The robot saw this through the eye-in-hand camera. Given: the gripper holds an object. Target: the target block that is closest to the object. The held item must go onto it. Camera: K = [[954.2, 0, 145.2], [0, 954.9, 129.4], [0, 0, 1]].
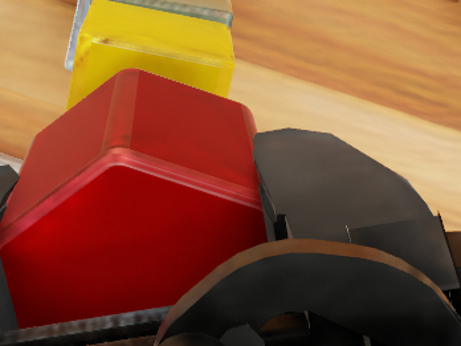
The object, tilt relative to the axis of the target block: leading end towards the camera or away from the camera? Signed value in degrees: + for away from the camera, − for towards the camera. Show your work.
If it were straight, the object would be seen about 25° from end-on
It's seen about 22° from end-on
Its rear end leans 25 - 22 = 3° towards the camera, so its leading end points away from the camera
Answer: +3
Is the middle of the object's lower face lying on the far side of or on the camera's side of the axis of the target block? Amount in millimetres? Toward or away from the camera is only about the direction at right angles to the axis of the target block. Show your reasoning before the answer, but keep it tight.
Leading end at (150, 184), target block at (141, 124)
Gap along the axis ≈ 17.5 mm
Pushed straight on, it lands at (154, 145)
Its miss has a component of 19.8 px away from the camera
Scale that way ≈ 5.0 px/mm
Offset = 19.8 / 5.0 = 4.0 mm
Answer: Far side, 4.0 mm
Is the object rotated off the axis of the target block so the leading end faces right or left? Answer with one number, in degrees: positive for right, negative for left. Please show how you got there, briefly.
Leading end at (150, 184)
30 mm back along its center line: (146, 264)
If it were straight, that would be at (142, 273)
The difference has a component of 2.6 px right
At about 7.14 px/mm, that's 2.6 / 7.14 = 0.4 mm
Its rear end leans asin(0.4 / 30) = 1° that way, so its leading end points left
Answer: -1
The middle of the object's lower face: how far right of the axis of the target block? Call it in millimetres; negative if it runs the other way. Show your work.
Leading end at (150, 184), target block at (141, 124)
Gap along the axis ≈ 17.5 mm
Pushed straight on, it lands at (154, 145)
Its miss has a component of 14.5 px right
Scale that way ≈ 5.38 px/mm
Offset = 14.5 / 5.38 = 2.7 mm
Answer: +2.7
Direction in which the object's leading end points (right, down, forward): [0.03, -0.32, 0.95]
